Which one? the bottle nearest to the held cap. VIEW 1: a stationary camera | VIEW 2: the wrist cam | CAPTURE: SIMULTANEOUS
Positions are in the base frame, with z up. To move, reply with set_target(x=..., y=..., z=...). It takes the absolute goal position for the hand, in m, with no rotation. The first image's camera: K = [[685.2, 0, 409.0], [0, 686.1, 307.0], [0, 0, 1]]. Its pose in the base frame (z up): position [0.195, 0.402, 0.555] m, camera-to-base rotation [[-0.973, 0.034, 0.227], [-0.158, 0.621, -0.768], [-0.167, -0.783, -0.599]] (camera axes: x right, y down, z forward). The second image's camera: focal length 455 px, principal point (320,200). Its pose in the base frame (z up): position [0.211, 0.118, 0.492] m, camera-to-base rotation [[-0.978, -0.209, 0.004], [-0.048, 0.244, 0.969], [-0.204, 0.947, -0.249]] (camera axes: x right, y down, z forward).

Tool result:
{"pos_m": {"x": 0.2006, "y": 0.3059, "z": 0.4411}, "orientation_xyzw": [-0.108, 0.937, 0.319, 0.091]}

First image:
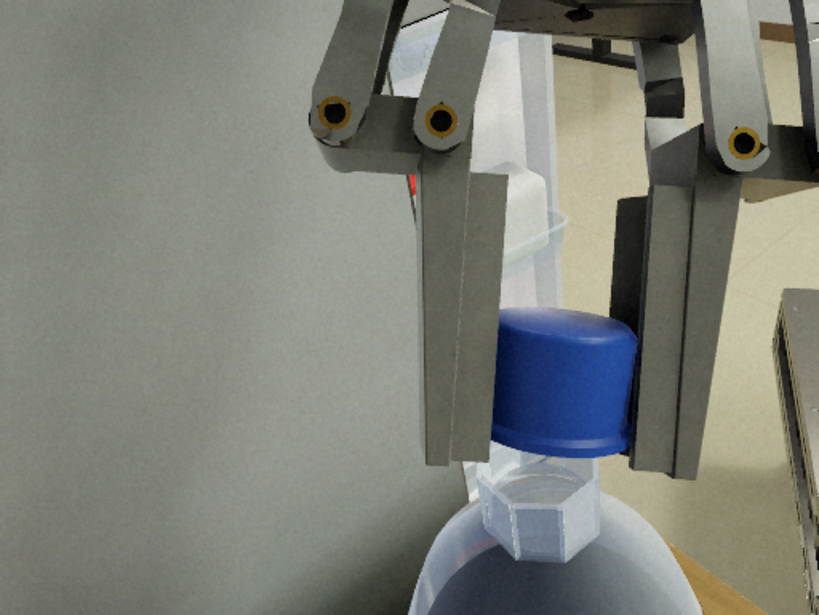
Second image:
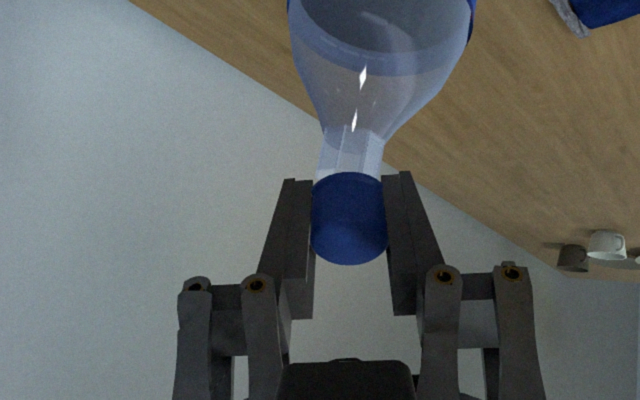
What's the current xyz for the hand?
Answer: {"x": 0.2006, "y": 0.3059, "z": 0.4411}
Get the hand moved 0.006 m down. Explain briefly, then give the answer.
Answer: Now at {"x": 0.2006, "y": 0.3059, "z": 0.4411}
Move by {"x": 0.0000, "y": 0.0000, "z": -0.0060}
x: 0.2006 + 0.0000 = 0.2006
y: 0.3059 + 0.0000 = 0.3059
z: 0.4411 - 0.0060 = 0.4351
Final answer: set_target(x=0.2006, y=0.3059, z=0.4351)
